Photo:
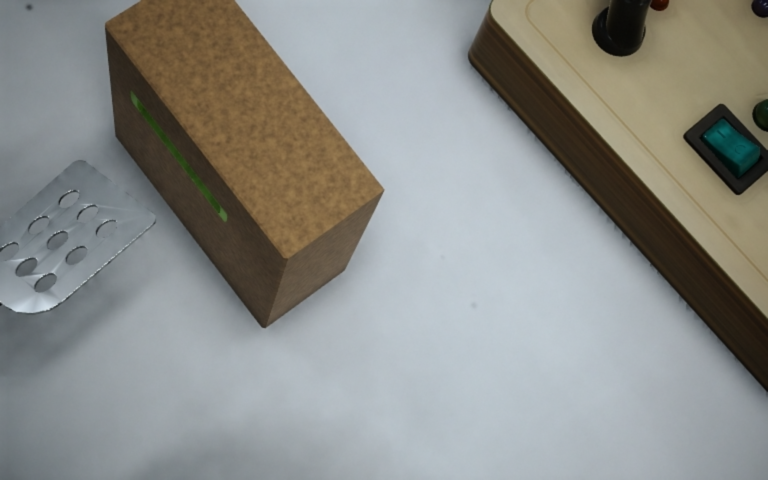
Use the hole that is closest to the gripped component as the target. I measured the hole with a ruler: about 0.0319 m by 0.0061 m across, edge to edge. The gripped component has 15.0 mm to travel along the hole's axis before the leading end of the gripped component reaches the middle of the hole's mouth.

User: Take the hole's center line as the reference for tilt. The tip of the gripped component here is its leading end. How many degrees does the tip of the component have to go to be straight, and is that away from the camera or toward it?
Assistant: 7°, toward the camera

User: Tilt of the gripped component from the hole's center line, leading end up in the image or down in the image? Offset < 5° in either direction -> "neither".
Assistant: up

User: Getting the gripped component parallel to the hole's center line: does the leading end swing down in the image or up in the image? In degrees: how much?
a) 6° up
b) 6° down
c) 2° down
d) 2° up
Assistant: b

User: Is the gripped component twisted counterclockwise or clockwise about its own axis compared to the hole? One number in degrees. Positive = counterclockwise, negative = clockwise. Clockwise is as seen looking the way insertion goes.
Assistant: +21

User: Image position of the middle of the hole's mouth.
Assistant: [178, 156]

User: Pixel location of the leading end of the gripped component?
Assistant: [119, 187]

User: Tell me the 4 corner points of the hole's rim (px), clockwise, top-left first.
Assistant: [136, 98], [220, 206], [219, 214], [137, 108]

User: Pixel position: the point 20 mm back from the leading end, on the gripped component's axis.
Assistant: [52, 244]

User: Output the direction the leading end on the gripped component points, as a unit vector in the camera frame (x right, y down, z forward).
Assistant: [0.66, -0.64, 0.39]

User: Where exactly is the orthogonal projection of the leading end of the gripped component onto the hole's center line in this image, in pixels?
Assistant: [123, 192]

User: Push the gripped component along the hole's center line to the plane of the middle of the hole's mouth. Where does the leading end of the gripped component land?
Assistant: [174, 151]

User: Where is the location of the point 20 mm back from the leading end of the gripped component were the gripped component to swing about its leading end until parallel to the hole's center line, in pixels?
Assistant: [44, 237]

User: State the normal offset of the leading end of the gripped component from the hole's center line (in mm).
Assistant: 1.6
